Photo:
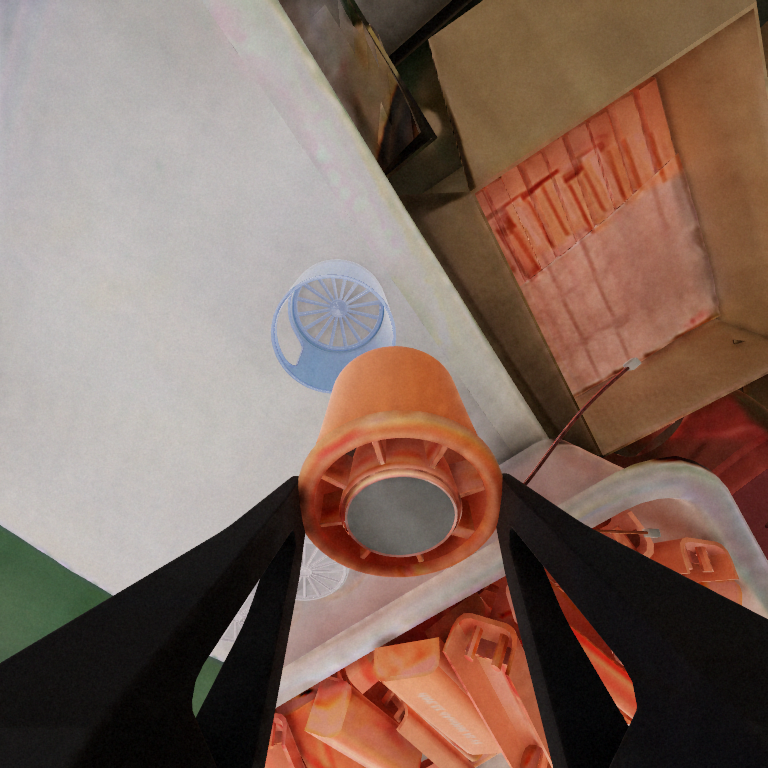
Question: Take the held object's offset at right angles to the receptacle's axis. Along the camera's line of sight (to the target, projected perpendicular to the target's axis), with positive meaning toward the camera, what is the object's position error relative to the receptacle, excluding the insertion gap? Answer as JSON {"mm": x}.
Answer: {"mm": -16.3}

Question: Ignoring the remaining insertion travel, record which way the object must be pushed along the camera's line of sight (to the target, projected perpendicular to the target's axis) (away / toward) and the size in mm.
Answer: Toward, 16.3 mm

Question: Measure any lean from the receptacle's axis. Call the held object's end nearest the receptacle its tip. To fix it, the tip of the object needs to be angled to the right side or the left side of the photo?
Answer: It needs to be angled to the left side.

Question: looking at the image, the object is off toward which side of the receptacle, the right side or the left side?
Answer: the right side

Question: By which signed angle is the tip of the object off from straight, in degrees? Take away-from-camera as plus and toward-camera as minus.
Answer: -3.2°
